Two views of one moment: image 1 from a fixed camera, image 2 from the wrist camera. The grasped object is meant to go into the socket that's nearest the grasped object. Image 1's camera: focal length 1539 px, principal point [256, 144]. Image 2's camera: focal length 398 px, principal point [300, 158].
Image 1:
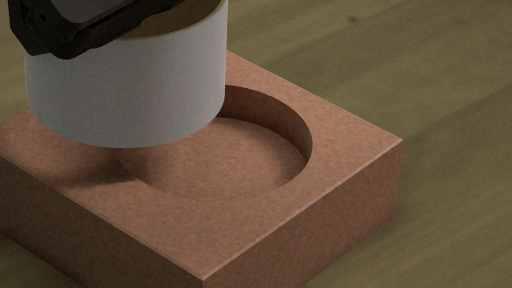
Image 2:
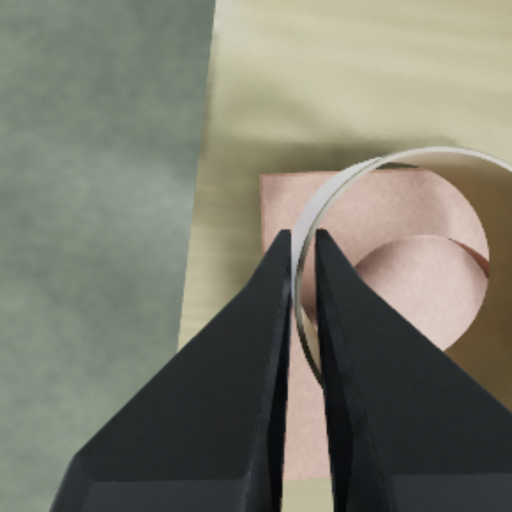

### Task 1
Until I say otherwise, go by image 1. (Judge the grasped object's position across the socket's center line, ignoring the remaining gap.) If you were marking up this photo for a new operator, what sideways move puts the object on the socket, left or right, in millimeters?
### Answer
Right, 35.5 mm

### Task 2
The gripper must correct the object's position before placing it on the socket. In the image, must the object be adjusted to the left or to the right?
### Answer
To the right

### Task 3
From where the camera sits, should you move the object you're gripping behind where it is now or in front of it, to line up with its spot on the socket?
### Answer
In front
